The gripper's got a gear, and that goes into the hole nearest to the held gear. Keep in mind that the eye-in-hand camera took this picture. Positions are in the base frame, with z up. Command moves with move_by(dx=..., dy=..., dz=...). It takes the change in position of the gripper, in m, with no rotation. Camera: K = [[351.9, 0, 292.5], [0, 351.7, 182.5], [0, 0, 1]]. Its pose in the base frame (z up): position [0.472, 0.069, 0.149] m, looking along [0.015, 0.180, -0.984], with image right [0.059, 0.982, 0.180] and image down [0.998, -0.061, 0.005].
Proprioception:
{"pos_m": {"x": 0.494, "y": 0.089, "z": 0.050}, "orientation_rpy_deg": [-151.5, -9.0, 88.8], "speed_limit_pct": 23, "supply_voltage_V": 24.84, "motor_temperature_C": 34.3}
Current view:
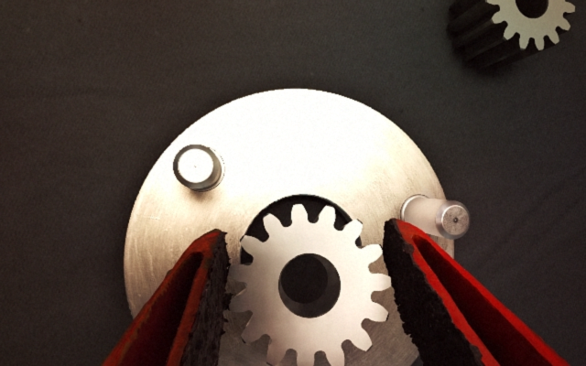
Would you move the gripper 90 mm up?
move_by(dx=0.000, dy=0.000, dz=0.090)
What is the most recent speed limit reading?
23%
